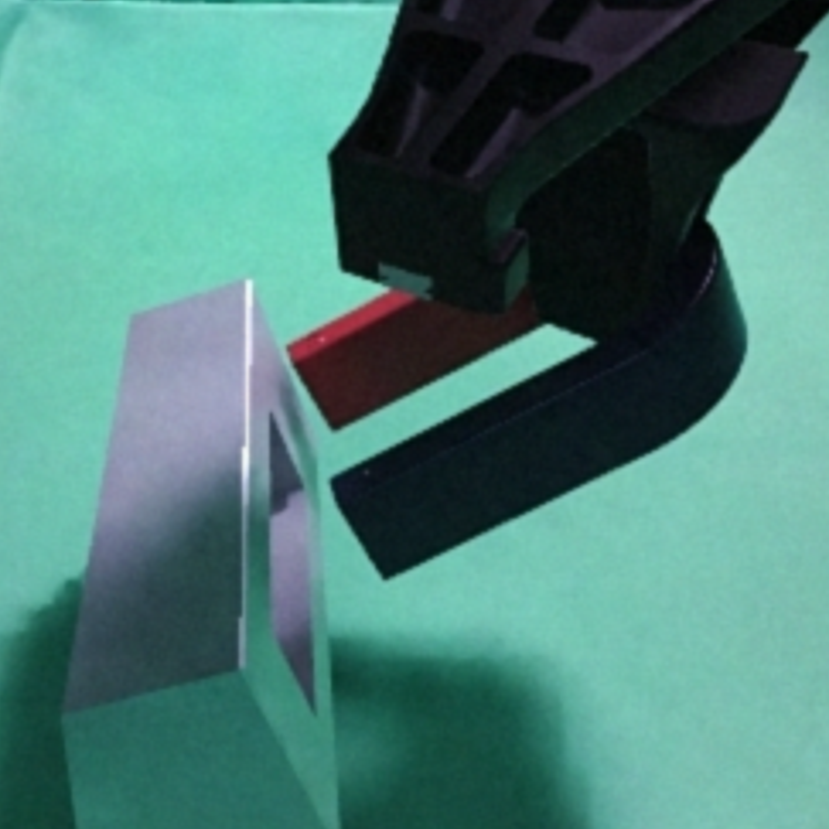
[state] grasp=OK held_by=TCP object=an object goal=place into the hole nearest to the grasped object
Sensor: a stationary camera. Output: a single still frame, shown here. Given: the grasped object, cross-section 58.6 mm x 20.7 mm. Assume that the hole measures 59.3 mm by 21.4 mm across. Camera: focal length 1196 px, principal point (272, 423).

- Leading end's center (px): (328, 455)
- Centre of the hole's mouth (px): (290, 549)
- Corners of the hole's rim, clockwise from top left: (269, 406), (305, 488), (316, 720), (271, 631)
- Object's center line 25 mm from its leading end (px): (445, 396)
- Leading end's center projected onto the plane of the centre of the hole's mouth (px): (290, 466)
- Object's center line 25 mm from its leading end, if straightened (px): (454, 418)
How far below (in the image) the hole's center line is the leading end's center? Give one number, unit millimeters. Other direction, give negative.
-15
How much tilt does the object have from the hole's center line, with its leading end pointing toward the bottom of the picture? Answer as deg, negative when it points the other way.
+11
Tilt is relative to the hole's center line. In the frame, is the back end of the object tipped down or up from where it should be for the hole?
up
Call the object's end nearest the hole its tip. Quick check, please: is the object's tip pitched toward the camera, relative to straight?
Yes
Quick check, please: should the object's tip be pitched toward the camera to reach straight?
No
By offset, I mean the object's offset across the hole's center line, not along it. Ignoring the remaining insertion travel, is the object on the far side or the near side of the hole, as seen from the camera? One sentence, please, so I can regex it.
It is on the far side.
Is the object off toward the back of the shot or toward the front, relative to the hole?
Toward the back
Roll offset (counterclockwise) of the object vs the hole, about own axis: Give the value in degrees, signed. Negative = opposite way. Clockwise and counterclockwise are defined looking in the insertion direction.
0
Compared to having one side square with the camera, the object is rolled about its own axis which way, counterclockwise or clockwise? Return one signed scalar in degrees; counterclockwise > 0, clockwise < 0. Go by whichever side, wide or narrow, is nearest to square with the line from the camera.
+35
